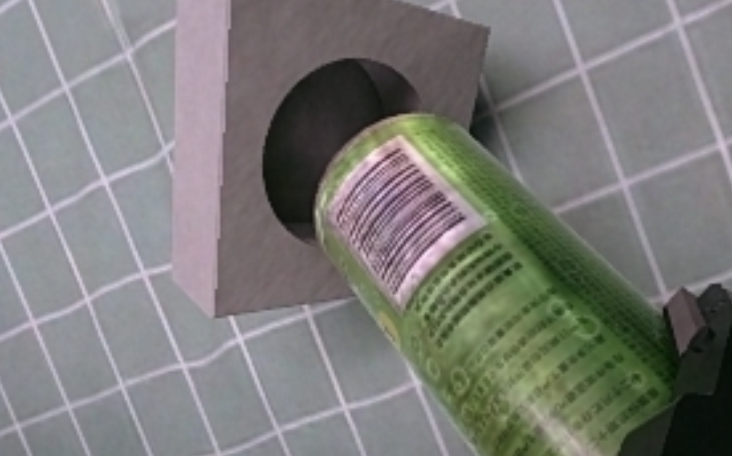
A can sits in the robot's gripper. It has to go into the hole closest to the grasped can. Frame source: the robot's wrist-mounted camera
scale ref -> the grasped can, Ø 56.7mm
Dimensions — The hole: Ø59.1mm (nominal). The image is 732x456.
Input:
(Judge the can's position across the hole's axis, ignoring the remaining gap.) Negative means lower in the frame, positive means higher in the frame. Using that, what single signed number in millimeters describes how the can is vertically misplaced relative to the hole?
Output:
-2.3 mm
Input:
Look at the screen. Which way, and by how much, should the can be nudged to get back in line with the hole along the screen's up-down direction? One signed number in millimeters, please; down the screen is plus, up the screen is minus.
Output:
-2.3 mm
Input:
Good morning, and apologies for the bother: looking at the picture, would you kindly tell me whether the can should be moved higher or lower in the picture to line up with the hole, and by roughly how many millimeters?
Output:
Higher, by 2.3 mm
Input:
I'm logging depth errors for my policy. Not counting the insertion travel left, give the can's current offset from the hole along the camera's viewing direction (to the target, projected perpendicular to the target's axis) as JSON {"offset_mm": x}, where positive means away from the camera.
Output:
{"offset_mm": 10.3}
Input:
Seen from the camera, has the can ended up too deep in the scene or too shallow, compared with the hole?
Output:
Too deep
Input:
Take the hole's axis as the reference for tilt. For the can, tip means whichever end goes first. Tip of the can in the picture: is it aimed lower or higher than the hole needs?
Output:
higher
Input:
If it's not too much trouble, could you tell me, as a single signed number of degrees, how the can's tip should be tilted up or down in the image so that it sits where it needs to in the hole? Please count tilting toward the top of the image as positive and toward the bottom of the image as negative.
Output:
-16°
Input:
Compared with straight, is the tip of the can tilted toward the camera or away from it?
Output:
The tip is tilted 4° toward the camera.
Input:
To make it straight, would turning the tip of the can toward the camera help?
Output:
No
